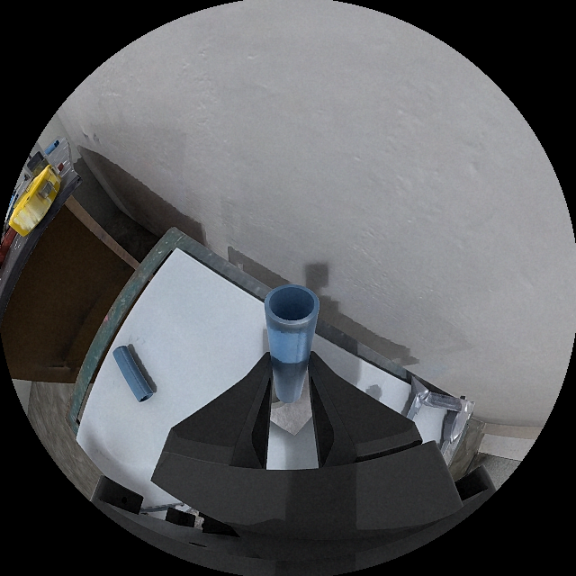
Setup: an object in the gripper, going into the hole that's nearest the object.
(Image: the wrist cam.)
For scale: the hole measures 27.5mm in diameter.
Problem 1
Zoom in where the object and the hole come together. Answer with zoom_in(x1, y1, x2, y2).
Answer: zoom_in(200, 350, 340, 490)
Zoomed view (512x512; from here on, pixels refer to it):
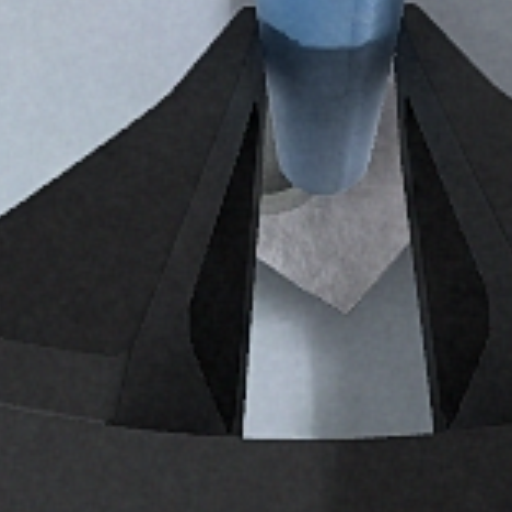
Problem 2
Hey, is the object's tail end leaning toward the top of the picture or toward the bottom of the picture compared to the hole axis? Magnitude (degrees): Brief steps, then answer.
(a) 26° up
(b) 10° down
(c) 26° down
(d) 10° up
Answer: Leading end at (323, 152)
50 mm back along its center line: (327, 70)
If it were straight, that would be at (345, 196)
The difference has a component of 122.8 px toward the top of the picture
At about 5.5 px/mm, that's 122.8 / 5.5 = 22.3 mm
Its tail end leans asin(22.3 / 50) = 26° that way, so its leading end points toward the bottom of the picture
Answer: a
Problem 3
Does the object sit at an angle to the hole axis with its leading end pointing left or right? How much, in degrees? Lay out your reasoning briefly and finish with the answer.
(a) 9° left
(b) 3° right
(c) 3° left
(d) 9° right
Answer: Leading end at (323, 152)
50 mm back along its center line: (327, 70)
If it were straight, that would be at (345, 196)
The difference has a component of 15.3 px left
At about 5.72 px/mm, that's 15.3 / 5.72 = 2.7 mm
Its tail end leans asin(2.7 / 50) = 3° that way, so its leading end points right
Answer: b
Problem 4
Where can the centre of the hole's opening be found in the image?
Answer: (264, 151)
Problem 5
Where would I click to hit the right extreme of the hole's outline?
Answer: (321, 151)
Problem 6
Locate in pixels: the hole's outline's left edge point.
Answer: (208, 150)
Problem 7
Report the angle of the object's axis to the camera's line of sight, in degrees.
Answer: 17
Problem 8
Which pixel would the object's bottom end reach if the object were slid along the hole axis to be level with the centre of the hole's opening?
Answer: (322, 148)
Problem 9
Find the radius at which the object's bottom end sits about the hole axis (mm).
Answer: 14.1
